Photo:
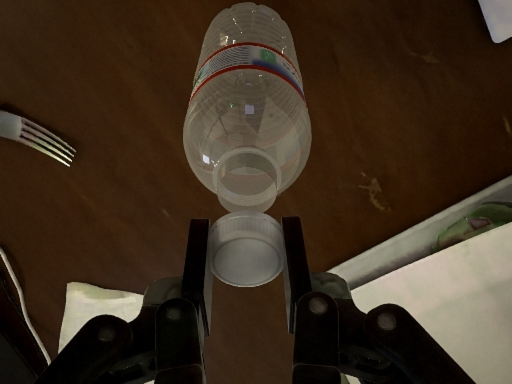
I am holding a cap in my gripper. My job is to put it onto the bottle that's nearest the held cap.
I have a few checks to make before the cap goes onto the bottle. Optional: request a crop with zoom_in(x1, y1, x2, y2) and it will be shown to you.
zoom_in(140, 130, 330, 320)
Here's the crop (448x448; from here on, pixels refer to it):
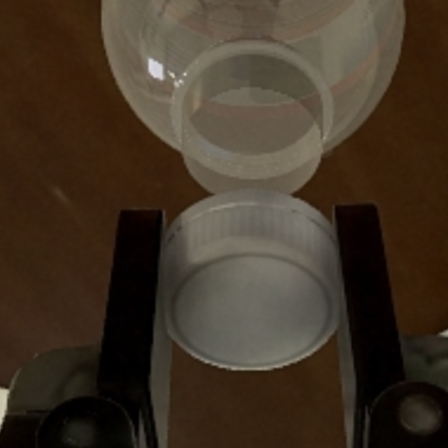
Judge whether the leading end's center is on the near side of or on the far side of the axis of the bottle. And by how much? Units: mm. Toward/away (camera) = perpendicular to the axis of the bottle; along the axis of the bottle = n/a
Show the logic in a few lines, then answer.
Leading end at (250, 258), bottle at (252, 147)
Gap along the axis ≈ 24.9 mm
Pushed straight on, it lands at (252, 166)
Its miss has a component of 19.0 px to the far side
Scale that way ≈ 4.68 px/mm
Offset = 19.0 / 4.68 = 4.1 mm
=> Far side, 4.1 mm
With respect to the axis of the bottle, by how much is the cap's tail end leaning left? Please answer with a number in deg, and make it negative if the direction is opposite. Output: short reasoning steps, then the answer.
Leading end at (250, 258)
10 mm back along its center line: (251, 304)
If it were straight, that would be at (250, 301)
The difference has a component of 0.9 px right
At about 6.65 px/mm, that's 0.9 / 6.65 = 0.1 mm
Its tail end leans asin(0.1 / 10) = 1° that way, so its leading end points left
=> -1
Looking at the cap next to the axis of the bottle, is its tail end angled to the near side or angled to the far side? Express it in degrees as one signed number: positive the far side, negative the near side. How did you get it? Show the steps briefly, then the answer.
If it were straight, the cap would be seen about 40° from end-on
It's seen about 43° from end-on
Its tail end leans 43 - 40 = 3° to the far side, so its leading end points to the near side
=> 3
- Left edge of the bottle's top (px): (180, 146)
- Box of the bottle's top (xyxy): [180, 87, 323, 204]
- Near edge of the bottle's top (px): (252, 86)
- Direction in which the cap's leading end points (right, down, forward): [-0.02, -0.60, 0.80]
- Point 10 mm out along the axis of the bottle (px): (251, 181)
